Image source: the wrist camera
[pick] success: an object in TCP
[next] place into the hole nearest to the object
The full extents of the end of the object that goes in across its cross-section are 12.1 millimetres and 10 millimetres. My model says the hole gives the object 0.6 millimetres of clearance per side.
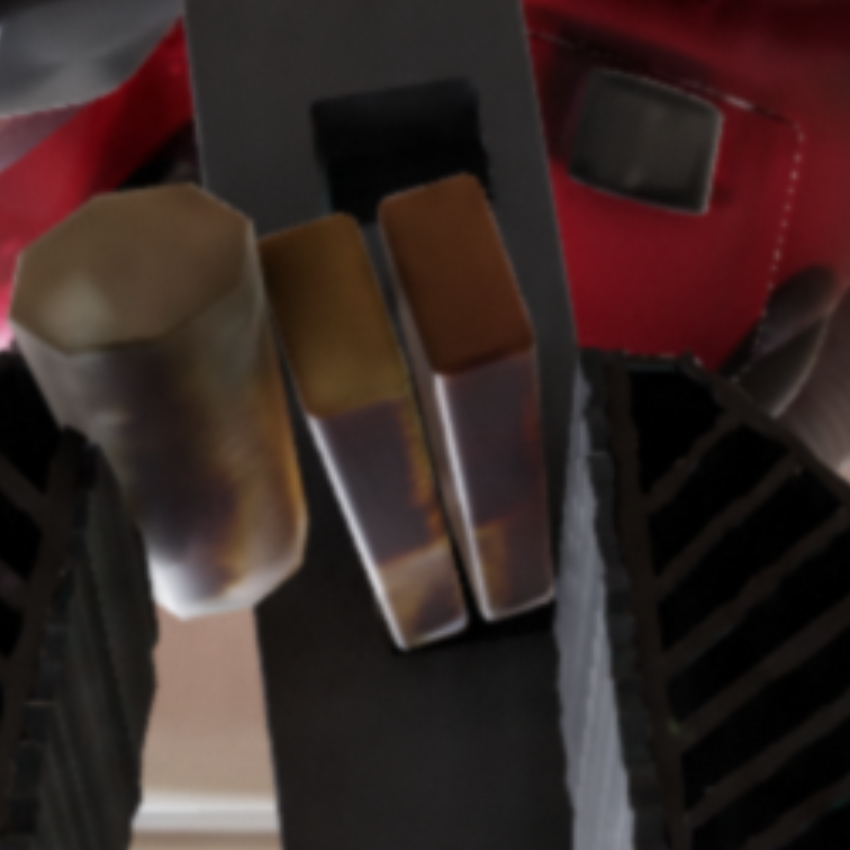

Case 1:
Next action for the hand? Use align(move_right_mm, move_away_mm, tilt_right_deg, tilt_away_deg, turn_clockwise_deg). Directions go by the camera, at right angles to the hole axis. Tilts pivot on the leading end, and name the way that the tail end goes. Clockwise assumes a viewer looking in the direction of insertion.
align(0.3, 0.1, -1, 1, 10)
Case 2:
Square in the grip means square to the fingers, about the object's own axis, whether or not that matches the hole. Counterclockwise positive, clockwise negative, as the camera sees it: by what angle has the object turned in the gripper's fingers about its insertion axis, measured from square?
18°
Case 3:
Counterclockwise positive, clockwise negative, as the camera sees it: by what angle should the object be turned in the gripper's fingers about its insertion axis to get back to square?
-18°
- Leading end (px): [457, 565]
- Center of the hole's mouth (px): [461, 569]
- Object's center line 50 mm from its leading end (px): [401, 312]
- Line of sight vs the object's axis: 15°
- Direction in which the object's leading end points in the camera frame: [0.01, 0.25, 0.97]
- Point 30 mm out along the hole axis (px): [425, 437]
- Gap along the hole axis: 1.6 mm
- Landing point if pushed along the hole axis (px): [458, 571]
